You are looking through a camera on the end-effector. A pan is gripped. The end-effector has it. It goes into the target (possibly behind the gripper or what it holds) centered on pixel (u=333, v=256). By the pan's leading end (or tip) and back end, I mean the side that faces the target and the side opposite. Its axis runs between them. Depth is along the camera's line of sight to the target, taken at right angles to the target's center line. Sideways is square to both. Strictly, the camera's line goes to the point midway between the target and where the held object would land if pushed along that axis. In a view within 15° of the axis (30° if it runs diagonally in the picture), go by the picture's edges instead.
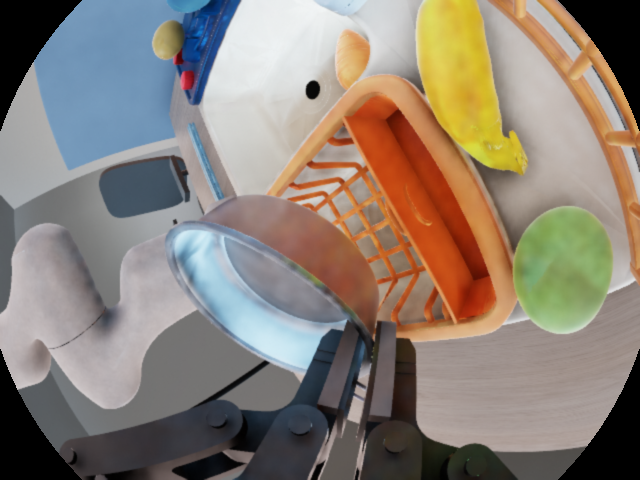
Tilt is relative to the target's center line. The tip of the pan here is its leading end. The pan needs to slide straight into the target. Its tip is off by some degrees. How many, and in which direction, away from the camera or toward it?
7.0 degrees, away from the camera.
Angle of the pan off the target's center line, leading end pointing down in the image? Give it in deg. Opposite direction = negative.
-21.7
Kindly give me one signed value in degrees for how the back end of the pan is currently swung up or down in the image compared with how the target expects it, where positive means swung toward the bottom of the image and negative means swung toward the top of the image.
+21.7°
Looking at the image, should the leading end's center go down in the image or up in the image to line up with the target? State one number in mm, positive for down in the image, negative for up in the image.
+4.2
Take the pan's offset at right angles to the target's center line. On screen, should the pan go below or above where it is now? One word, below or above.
below
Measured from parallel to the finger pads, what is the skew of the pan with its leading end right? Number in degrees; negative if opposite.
+6.9
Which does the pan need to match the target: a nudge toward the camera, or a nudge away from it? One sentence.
It needs a nudge toward the camera.
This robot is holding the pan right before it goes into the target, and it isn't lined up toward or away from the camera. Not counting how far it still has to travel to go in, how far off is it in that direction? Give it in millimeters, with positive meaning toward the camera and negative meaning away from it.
-2.1 mm
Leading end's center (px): (287, 274)
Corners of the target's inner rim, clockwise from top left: (376, 79), (503, 316), (312, 336), (249, 225)
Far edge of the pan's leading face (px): (256, 297)
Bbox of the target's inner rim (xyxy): [249, 79, 503, 336]
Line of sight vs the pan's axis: 56.8°
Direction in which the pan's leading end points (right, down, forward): [0.38, -0.60, 0.70]
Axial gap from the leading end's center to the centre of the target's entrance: 28.5 mm
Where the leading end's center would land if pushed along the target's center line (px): (327, 251)
